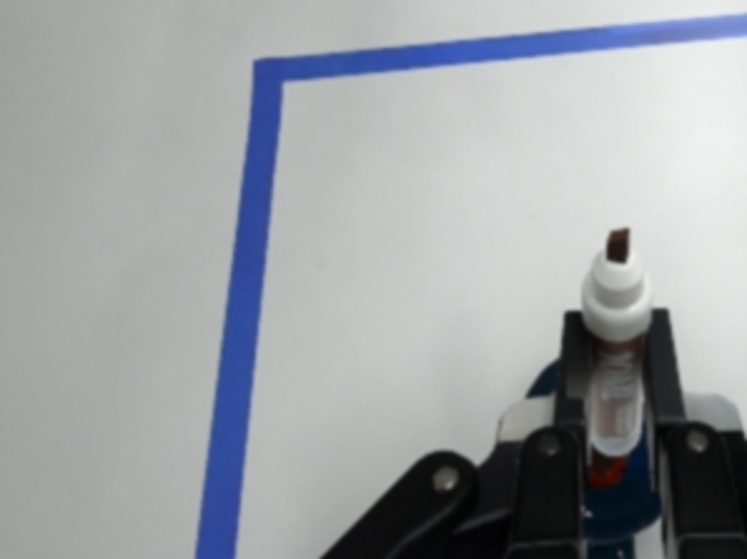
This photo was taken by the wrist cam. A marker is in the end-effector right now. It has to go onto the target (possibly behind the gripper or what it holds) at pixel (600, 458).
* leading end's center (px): (615, 428)
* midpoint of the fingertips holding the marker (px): (616, 340)
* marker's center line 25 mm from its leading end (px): (615, 399)

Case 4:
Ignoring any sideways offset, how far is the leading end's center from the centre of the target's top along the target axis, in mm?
Hard to tell from nearly end-on: roughly 0 to 22 mm. A look from the side would help.
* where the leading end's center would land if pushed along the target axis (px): (615, 428)
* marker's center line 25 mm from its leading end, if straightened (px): (615, 432)

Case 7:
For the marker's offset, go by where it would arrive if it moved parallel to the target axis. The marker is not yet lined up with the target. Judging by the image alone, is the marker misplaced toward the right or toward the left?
Toward the right

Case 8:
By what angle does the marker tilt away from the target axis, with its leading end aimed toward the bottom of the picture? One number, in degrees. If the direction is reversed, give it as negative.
21.5

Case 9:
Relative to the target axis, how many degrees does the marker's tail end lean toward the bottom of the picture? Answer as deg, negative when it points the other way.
-21.5

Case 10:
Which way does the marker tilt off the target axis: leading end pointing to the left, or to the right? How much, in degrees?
0.0 degrees

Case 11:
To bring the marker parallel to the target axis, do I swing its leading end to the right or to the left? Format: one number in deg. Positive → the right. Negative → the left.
0.0

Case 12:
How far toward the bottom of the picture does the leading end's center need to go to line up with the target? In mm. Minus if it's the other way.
9.3

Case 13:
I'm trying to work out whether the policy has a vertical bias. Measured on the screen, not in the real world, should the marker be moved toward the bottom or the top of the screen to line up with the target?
Bottom
